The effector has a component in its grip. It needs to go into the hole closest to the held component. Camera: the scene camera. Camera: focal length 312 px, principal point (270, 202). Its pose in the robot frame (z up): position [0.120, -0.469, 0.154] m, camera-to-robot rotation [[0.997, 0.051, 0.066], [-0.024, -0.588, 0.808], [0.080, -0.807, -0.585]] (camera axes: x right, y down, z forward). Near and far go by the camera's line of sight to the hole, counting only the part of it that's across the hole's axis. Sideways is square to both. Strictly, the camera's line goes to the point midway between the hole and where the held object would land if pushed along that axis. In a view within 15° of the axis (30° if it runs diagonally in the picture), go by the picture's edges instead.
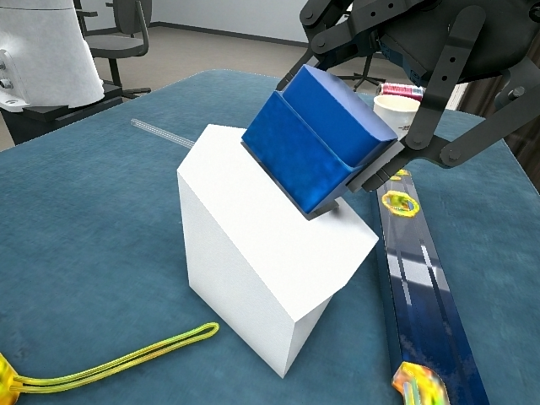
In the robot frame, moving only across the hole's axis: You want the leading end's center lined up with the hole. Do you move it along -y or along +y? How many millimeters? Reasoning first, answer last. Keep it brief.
Move right ≈ 2.9 mm, along [0.76, -0.41, -0.50]
Move farther from the camera ≈ -3.3 mm, along [0.34, 0.91, -0.24]
y: 2.9 × -0.41 + -3.3 × 0.91 = -4.2 mm
Final answer: -y, 4.2 mm
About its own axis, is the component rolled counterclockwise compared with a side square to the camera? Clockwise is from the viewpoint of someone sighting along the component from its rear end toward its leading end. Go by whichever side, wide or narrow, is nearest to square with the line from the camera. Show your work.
Across its leading end, its midline runs from (267, 135) to (327, 203)
Square to the camera, that would run from (261, 136) to (331, 199)
So it's rolled about 15° clockwise
Final answer: No
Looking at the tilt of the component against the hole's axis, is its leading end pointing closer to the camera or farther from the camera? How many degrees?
Farther, 6 degrees
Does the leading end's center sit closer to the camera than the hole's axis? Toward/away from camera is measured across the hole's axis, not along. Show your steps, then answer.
Leading end at (296, 168), hole at (294, 176)
Gap along the axis ≈ 4.3 mm
Pushed straight in, it lands at (292, 172)
Its miss has a component of 1.7 px farther from the camera
Scale that way ≈ 0.5 px/mm
Offset = 1.7 / 0.5 = 3.4 mm
Final answer: No
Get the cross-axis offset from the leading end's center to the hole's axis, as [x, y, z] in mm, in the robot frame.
[1.1, -4.2, -0.6]
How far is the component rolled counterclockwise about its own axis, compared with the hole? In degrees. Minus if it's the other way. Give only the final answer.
1
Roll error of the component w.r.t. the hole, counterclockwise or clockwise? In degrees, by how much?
Counterclockwise, 1 degree
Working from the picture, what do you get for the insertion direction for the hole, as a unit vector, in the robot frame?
[-0.55, -0.02, -0.83]
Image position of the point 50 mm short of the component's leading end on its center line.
(349, 109)
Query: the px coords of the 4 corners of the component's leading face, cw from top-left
(239, 136), (289, 134), (343, 194), (306, 214)
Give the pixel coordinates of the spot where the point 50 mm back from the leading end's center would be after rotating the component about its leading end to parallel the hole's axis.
(351, 109)
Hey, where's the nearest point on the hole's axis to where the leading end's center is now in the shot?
(298, 172)
